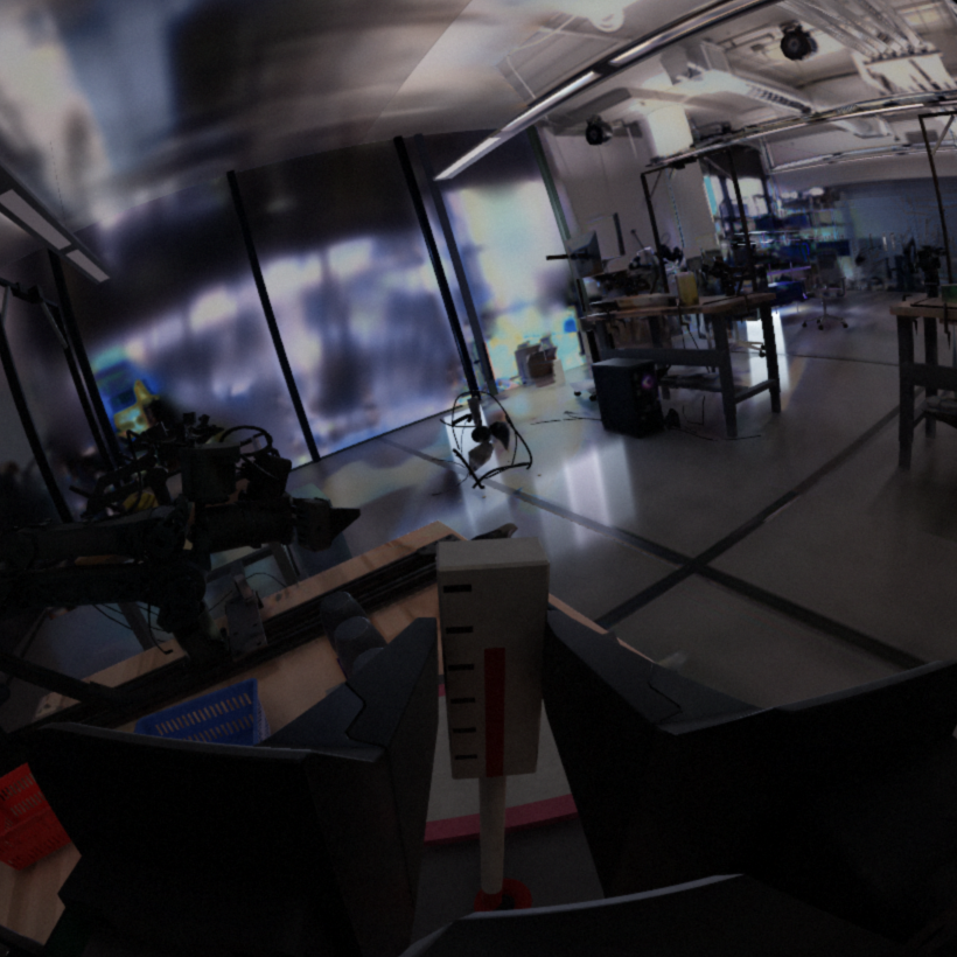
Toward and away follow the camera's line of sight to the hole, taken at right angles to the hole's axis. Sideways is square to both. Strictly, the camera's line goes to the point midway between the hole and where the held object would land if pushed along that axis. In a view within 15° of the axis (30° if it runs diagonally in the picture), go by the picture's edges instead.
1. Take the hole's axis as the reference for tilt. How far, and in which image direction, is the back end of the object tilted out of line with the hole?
12.0° to the right
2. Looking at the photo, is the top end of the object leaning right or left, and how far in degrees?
Right, 12.0°
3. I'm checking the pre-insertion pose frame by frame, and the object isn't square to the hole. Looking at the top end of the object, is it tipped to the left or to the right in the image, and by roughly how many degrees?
To the right, about 12.0°
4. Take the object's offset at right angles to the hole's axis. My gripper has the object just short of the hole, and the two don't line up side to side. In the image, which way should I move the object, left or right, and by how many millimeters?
Right, 3.9 mm
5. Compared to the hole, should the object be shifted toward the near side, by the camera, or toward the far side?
Toward the far side, 2.0 mm.
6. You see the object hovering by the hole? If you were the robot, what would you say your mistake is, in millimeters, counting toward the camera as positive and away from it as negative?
+2.0 mm
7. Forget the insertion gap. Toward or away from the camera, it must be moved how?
Away from the camera
